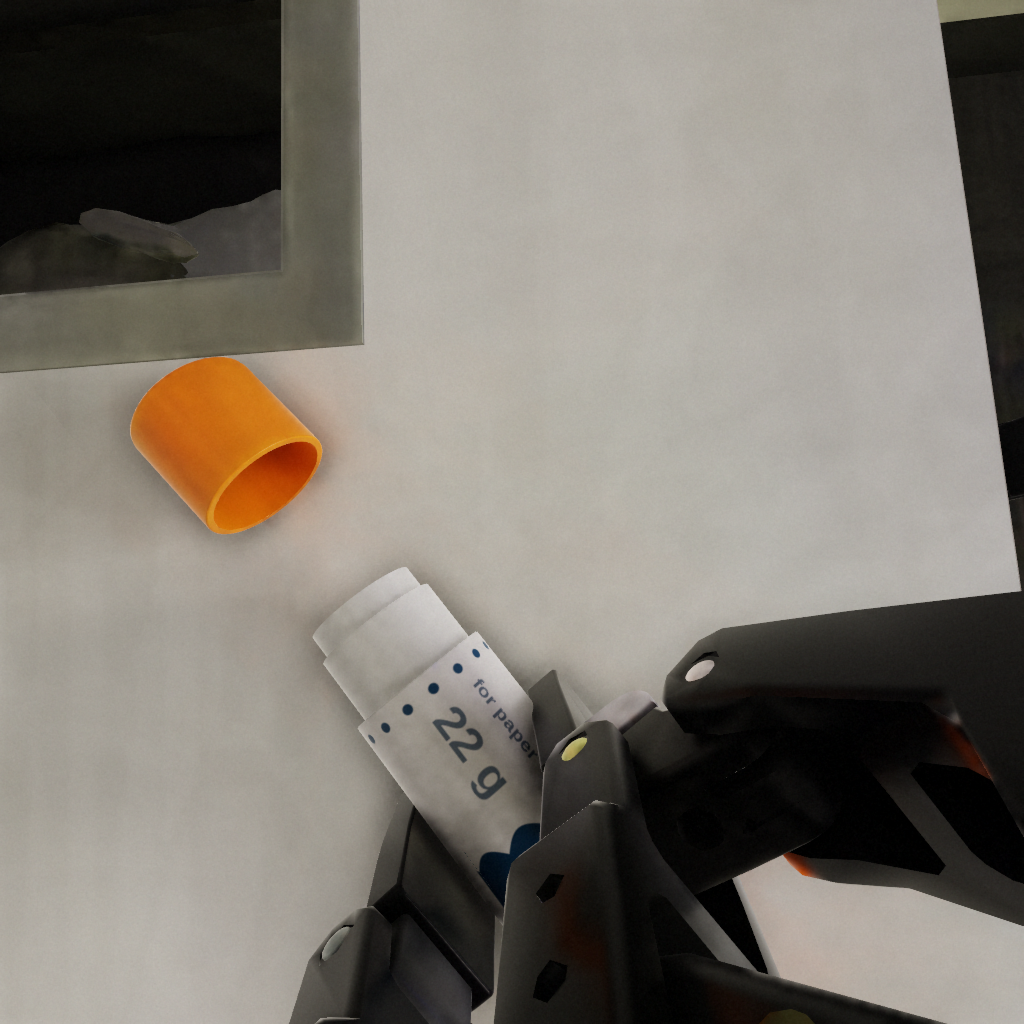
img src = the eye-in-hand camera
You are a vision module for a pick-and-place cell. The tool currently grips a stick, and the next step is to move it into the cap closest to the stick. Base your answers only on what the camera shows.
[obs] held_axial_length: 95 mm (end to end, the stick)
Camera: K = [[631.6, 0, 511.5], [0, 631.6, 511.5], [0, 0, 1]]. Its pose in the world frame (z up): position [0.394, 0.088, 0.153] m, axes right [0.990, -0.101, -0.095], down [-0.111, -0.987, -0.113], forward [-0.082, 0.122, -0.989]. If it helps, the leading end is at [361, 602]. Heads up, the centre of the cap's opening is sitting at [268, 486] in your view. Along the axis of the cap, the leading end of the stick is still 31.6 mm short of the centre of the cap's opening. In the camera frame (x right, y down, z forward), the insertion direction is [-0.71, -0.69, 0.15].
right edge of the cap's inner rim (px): [316, 447]
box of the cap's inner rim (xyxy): [213, 441, 317, 530]
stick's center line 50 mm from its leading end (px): [529, 822]
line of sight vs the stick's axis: 81°
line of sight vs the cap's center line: 65°
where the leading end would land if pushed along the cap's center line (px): [253, 487]
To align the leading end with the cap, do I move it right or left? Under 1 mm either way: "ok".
right
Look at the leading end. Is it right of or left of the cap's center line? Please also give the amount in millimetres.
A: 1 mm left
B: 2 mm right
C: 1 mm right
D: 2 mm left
D
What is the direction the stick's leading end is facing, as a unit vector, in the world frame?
[-0.55, 0.84, 0.02]
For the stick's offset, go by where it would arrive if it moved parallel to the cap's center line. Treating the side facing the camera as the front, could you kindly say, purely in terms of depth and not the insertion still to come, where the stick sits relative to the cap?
In front of it
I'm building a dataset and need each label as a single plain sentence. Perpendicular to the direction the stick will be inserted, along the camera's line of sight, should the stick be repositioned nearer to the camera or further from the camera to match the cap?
It should be repositioned further from the camera.
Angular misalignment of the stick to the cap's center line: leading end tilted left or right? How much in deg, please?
right, 6°
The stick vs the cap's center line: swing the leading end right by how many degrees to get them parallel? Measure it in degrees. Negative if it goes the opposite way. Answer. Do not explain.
-6
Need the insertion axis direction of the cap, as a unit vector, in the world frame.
[-0.63, 0.77, 0.00]
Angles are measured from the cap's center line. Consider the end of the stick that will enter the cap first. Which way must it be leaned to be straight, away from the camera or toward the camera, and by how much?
Away from the camera, 2°
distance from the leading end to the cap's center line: 4 mm
